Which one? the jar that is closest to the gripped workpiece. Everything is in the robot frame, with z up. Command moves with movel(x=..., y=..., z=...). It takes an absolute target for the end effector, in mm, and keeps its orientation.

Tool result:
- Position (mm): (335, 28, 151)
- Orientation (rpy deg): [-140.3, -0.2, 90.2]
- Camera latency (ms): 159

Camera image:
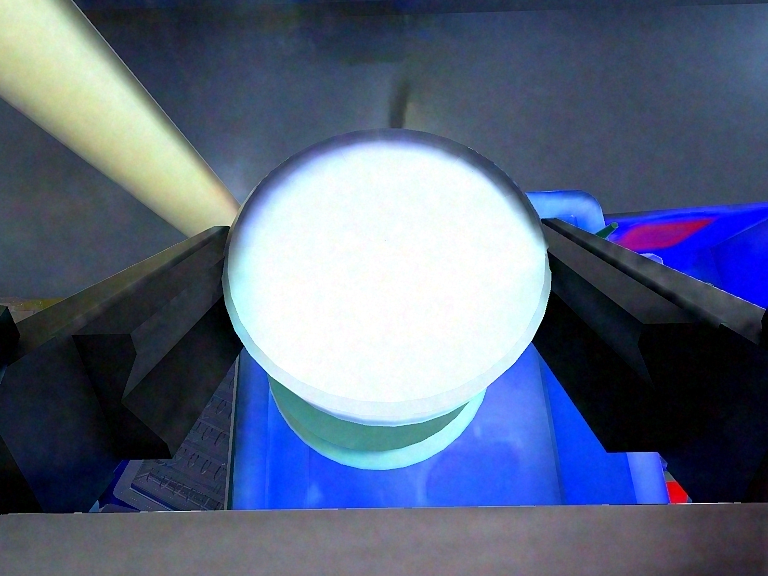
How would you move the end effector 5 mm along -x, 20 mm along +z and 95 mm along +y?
movel(x=330, y=123, z=171)
